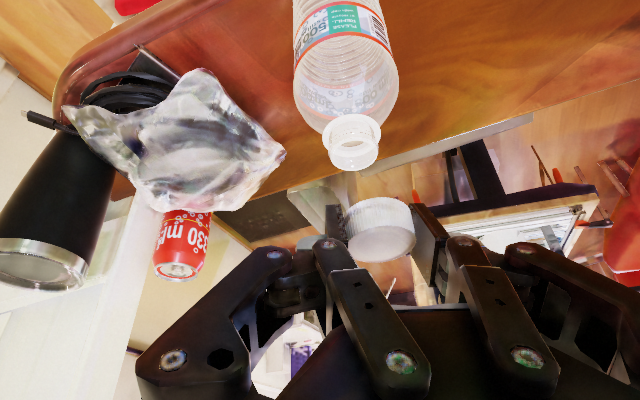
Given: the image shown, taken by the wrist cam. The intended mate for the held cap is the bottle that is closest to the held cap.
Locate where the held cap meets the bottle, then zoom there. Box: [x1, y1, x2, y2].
[230, 70, 460, 300]
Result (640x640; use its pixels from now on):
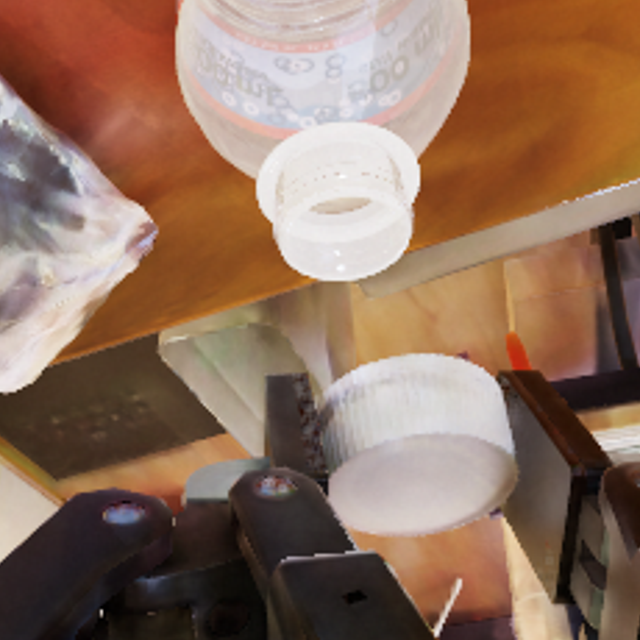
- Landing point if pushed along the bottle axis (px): x=376, y=214
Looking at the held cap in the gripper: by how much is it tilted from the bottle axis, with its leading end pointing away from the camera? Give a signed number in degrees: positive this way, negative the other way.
3.7
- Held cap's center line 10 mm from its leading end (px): x=416, y=464
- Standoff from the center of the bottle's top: 43.4 mm
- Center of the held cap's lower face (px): x=406, y=412
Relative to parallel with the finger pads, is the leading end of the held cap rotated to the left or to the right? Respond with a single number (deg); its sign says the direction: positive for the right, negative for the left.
-1.2
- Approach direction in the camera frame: [-0.04, -0.81, 0.58]
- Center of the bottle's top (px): x=345, y=238
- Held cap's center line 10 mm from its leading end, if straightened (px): x=414, y=466
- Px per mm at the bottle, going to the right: 5.3
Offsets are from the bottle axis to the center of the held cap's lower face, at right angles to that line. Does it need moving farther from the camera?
Yes.
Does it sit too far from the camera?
No.
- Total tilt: 4.0°
